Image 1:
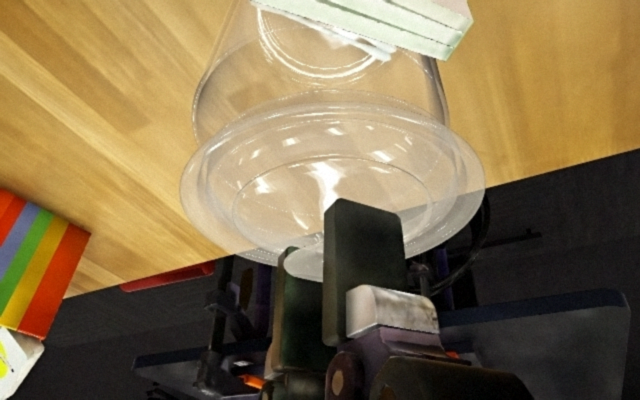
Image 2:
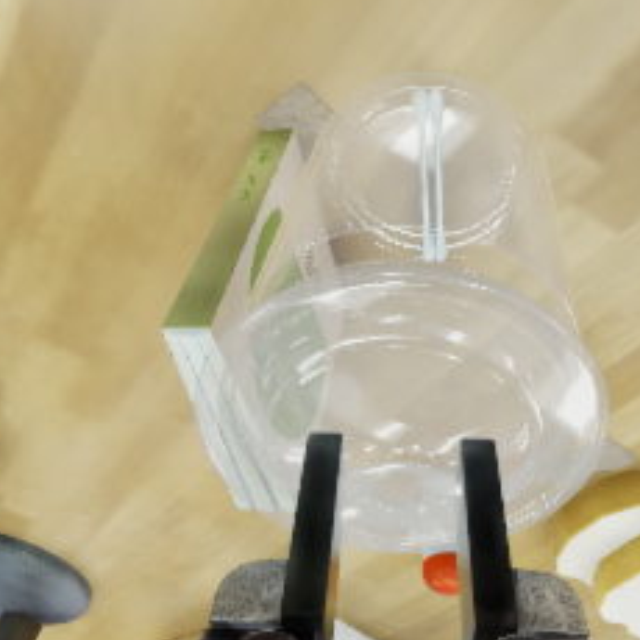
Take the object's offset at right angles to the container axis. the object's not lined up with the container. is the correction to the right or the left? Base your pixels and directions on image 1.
to the left
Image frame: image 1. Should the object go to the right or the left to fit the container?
It should go to the left.
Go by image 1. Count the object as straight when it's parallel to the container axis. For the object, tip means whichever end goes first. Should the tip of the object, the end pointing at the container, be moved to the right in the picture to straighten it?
Yes
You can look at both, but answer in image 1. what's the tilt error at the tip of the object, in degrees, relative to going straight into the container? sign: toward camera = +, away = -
+6°
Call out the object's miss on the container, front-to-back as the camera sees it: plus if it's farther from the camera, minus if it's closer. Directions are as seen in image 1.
+1.5 mm
